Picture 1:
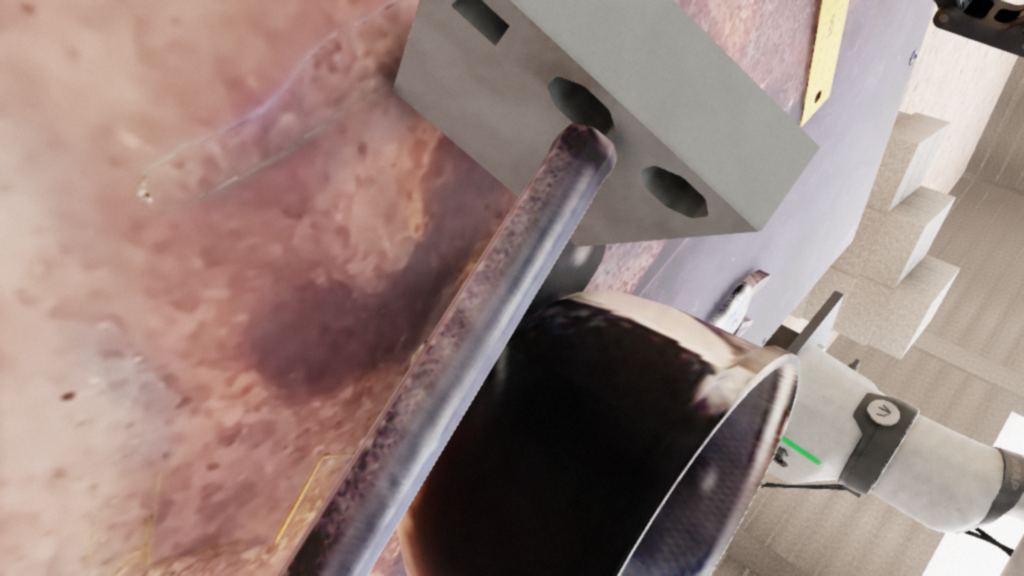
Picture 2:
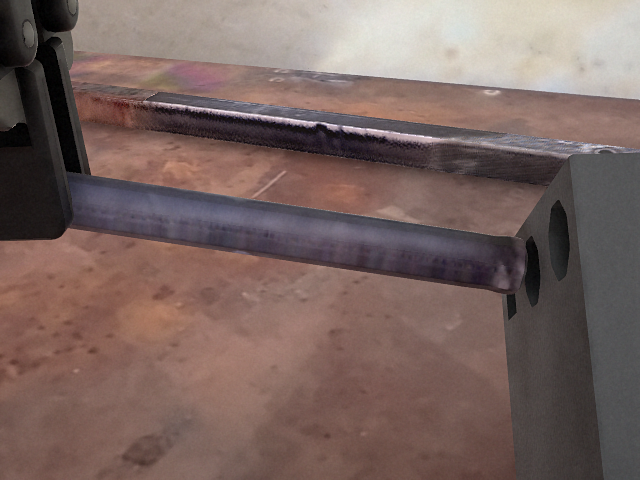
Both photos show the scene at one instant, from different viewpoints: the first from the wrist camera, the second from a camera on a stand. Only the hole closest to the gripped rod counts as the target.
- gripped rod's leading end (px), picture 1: [591, 140]
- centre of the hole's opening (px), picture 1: [581, 108]
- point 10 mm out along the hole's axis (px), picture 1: [550, 147]
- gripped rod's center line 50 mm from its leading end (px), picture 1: [456, 358]
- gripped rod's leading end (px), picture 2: [522, 267]
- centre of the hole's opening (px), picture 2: [531, 271]
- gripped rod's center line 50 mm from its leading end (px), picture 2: [300, 234]
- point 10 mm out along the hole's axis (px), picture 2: [488, 272]
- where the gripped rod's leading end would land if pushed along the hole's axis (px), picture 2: [537, 267]
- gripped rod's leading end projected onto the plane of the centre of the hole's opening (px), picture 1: [601, 128]
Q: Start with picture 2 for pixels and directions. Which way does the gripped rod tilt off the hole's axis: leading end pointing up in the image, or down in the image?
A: down
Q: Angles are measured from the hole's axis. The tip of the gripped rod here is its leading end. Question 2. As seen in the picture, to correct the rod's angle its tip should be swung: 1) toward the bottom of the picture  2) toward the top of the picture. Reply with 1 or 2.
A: 2
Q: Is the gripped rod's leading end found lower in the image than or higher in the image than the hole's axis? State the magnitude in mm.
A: higher, 1.0 mm
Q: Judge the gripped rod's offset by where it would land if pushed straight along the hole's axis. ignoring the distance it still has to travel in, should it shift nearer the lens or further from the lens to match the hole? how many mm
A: further from the lens, 5.5 mm
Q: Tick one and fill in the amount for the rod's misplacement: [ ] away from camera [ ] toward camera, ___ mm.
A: Toward camera, 5.5 mm
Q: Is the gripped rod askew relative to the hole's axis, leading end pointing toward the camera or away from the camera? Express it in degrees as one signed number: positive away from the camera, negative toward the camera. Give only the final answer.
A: 1
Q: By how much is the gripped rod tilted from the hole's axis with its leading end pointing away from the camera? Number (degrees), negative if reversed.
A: 1
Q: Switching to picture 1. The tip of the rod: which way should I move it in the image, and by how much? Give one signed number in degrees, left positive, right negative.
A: -5°
